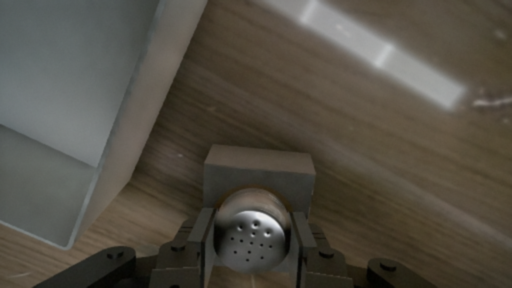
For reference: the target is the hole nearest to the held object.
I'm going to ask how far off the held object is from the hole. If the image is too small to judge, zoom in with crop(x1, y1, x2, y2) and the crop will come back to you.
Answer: crop(170, 138, 320, 288)
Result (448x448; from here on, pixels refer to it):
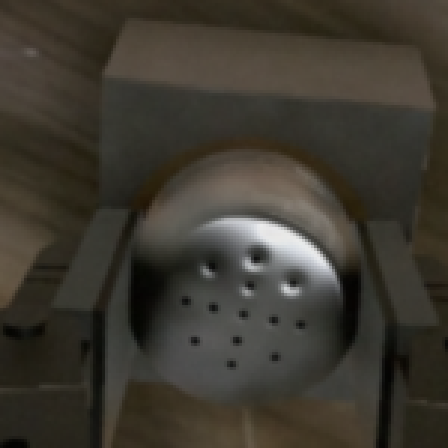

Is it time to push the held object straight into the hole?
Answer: Not yet. Tilt the held object's tail end 10° away from the viewer, pivoting on its leading end. Shift the held object 3.7 mm away from the viewer. Then push it straight in.

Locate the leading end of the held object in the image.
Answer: [247, 250]

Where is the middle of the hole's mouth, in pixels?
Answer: [248, 249]

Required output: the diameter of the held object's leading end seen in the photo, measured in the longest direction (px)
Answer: 212

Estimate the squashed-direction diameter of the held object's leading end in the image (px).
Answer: 197

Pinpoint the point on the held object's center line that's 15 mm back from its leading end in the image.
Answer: [244, 295]

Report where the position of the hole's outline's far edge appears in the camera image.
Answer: [241, 337]

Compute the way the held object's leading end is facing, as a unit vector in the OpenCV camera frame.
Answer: [0.02, -0.20, 0.98]

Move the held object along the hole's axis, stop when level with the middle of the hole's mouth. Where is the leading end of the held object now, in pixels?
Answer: [249, 230]

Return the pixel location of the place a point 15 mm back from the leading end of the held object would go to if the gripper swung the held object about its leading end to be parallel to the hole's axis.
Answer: [242, 310]

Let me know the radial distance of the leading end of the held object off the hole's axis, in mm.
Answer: 3.7
